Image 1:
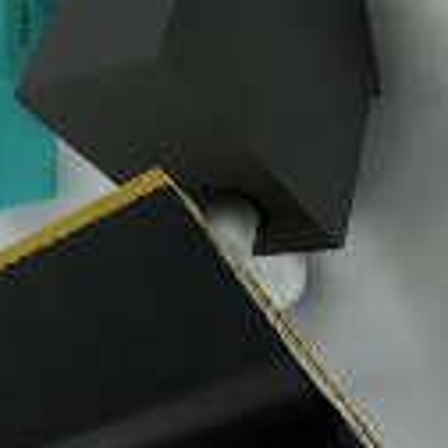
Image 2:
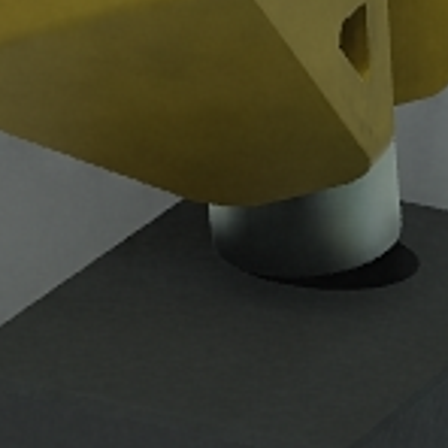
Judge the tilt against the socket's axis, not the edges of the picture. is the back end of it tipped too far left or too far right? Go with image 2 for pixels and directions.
left
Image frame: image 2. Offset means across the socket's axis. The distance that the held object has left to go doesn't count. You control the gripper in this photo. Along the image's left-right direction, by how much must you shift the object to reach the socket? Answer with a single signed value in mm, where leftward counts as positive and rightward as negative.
-1 mm
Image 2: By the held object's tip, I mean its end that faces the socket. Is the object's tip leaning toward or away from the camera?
It's leaning away from the camera.
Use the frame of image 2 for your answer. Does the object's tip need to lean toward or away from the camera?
It needs to lean toward the camera.
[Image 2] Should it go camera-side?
No.
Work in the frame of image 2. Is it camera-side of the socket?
Yes.
